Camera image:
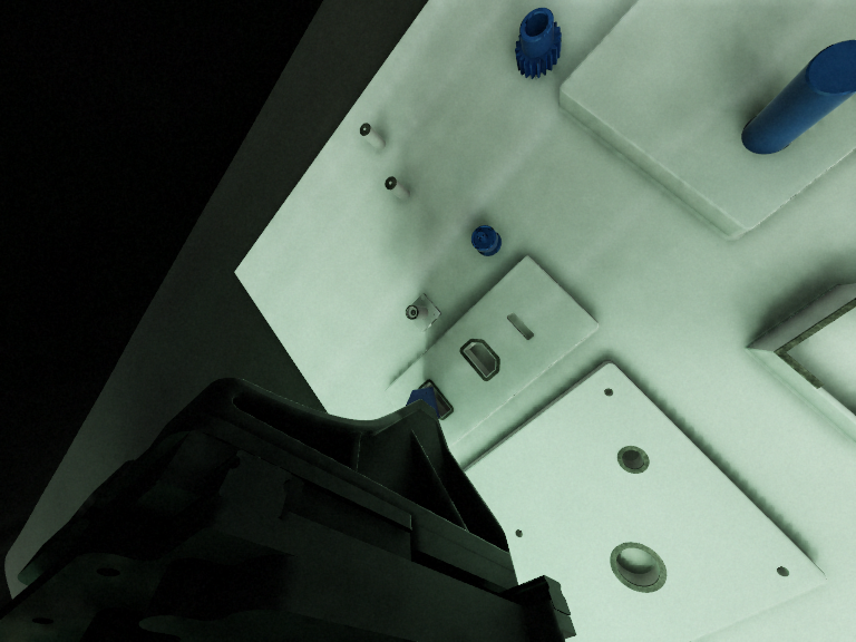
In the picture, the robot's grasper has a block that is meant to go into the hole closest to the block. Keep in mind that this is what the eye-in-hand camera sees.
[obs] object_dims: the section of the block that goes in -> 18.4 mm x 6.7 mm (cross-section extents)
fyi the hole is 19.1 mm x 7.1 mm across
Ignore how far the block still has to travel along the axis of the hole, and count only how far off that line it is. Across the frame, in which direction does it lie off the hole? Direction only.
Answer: left
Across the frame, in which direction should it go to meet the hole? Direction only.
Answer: right
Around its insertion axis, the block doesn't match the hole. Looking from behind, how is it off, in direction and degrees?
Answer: Clockwise by 30°
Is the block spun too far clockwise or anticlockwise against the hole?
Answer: clockwise
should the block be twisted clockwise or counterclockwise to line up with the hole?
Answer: counterclockwise
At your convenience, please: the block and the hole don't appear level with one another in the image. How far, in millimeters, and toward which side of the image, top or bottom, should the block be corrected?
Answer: Toward the top, 1.6 mm
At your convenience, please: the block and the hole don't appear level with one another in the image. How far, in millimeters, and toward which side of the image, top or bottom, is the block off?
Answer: Toward the bottom, 1.6 mm
